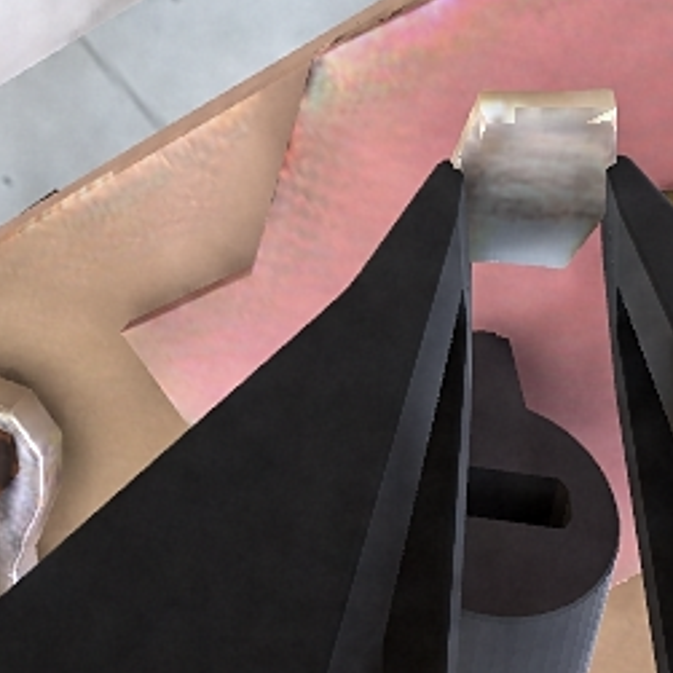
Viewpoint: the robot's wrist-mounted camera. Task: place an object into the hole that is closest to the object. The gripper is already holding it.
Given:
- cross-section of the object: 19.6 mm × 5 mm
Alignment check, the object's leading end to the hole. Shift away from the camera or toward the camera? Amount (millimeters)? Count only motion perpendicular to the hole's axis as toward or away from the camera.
Away, 9 mm
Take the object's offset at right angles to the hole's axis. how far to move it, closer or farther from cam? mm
farther, 9 mm
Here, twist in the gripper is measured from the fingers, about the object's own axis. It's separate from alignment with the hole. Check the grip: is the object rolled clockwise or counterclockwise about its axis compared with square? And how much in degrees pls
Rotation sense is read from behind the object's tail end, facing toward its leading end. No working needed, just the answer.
Counterclockwise, 1°
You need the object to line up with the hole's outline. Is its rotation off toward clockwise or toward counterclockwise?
It's off toward counterclockwise.
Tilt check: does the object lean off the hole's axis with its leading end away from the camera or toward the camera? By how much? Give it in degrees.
Away, 18°
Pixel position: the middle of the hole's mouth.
[490, 493]
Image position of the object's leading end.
[514, 253]
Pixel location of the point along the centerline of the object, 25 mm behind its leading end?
[551, 106]
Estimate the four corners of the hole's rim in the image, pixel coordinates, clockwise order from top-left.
[412, 457], [568, 479], [574, 530], [408, 507]
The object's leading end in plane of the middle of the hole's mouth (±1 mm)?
No
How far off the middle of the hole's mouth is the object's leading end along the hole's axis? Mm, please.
44 mm
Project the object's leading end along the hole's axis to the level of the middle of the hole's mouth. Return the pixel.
[458, 538]
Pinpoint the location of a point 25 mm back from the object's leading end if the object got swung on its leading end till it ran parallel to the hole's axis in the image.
[551, 67]
